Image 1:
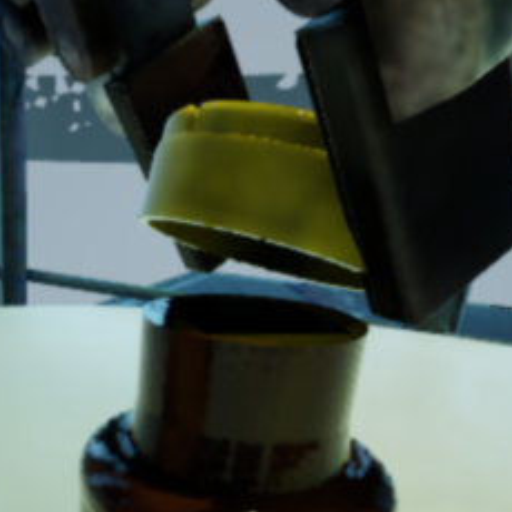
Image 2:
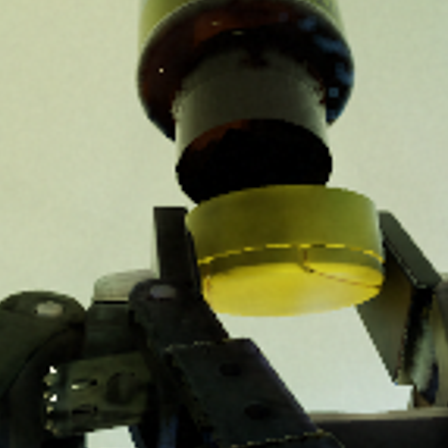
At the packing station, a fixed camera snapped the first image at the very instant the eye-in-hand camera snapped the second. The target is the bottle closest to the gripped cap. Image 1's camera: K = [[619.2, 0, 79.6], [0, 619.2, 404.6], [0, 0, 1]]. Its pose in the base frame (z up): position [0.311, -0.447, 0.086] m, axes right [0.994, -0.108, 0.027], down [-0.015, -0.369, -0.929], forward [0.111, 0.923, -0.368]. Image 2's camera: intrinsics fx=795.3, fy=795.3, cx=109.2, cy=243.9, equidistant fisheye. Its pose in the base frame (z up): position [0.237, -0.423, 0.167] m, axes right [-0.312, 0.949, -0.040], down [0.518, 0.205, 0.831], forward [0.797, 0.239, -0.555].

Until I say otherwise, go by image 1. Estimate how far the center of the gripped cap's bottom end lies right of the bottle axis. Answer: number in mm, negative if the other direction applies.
0.2

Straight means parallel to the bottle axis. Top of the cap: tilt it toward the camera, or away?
Toward

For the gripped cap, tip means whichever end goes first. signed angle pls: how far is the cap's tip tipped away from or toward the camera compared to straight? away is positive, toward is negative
-14°

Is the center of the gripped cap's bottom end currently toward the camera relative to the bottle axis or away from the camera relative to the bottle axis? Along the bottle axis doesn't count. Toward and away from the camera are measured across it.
away

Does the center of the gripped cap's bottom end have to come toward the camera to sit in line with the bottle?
yes
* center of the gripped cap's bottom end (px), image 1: (260, 256)
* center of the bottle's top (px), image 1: (251, 315)
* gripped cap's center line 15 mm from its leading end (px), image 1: (294, 157)
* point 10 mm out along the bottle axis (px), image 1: (260, 246)
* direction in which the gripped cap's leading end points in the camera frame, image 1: [-0.29, 0.94, 0.19]
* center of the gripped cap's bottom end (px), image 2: (280, 218)
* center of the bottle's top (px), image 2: (254, 171)
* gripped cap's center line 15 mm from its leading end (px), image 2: (285, 290)
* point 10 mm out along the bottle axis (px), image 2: (258, 211)
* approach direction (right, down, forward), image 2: [0.04, -0.83, 0.56]
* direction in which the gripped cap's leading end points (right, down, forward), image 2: [0.00, -0.96, 0.27]
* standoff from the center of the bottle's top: 7.7 mm
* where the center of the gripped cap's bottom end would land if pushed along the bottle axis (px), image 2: (277, 188)
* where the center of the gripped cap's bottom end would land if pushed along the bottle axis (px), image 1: (253, 305)
